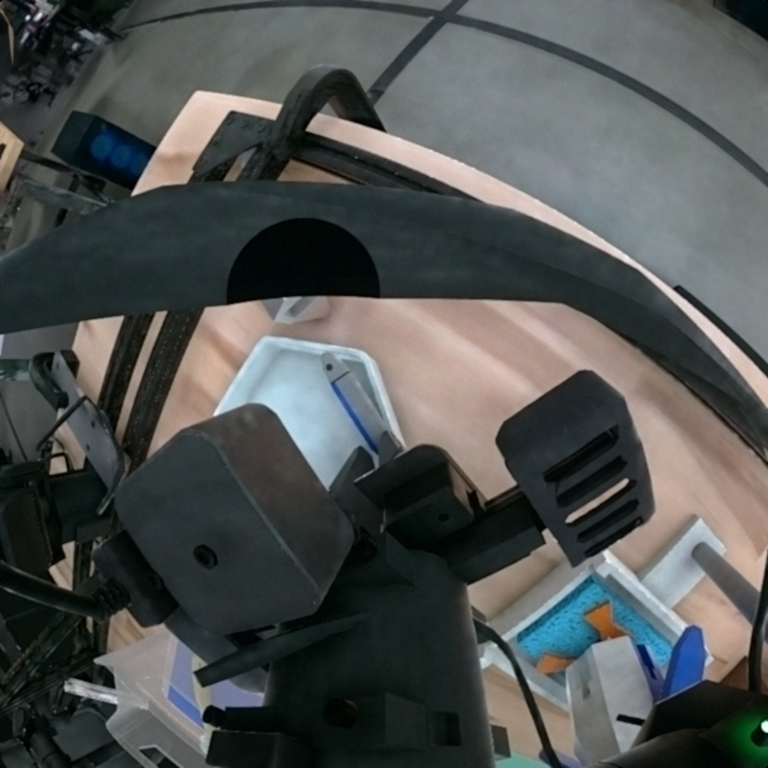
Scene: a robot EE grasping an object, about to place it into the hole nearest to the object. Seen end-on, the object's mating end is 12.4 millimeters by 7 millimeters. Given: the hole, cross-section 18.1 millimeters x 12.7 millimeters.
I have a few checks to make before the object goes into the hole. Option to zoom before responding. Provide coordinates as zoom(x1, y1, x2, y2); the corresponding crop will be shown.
zoom(260, 280, 440, 460)
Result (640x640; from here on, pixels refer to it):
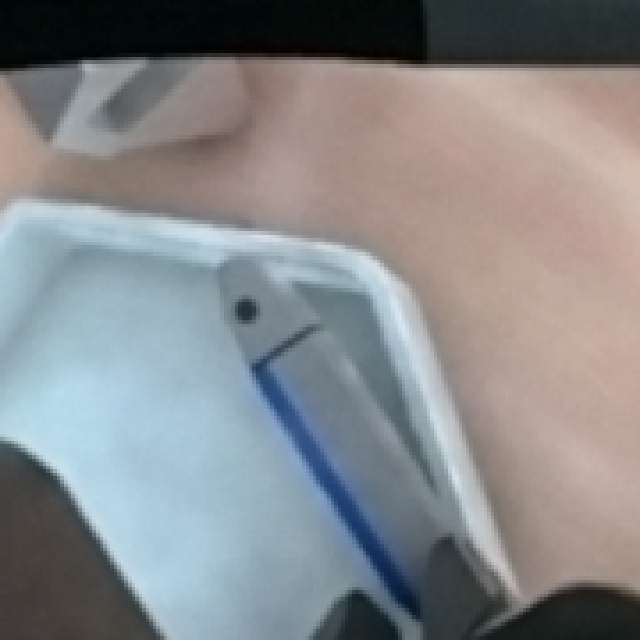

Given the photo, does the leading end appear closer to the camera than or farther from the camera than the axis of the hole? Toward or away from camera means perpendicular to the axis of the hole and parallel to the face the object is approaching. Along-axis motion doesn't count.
Farther

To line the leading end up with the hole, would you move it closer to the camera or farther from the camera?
Closer

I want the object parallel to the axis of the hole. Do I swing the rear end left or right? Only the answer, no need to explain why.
Right

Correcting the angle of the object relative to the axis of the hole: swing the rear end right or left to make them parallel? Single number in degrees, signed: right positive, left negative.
3

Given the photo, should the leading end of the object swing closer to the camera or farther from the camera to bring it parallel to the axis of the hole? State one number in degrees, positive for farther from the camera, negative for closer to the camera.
7

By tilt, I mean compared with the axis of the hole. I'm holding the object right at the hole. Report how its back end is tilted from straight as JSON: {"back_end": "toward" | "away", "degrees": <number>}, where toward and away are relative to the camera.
{"back_end": "away", "degrees": 7}

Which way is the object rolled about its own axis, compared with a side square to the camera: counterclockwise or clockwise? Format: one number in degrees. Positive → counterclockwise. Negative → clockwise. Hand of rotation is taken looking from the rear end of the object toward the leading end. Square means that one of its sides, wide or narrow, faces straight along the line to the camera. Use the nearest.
18

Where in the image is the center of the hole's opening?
[145, 90]

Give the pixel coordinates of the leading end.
[231, 259]

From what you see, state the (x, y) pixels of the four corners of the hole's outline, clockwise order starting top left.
[80, 124], [168, 41], [208, 57], [124, 135]

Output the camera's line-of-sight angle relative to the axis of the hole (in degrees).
64

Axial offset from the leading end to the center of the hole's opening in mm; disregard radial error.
28.1 mm

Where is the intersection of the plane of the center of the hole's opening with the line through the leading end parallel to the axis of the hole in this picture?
[132, 116]

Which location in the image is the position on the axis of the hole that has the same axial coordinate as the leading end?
[246, 236]
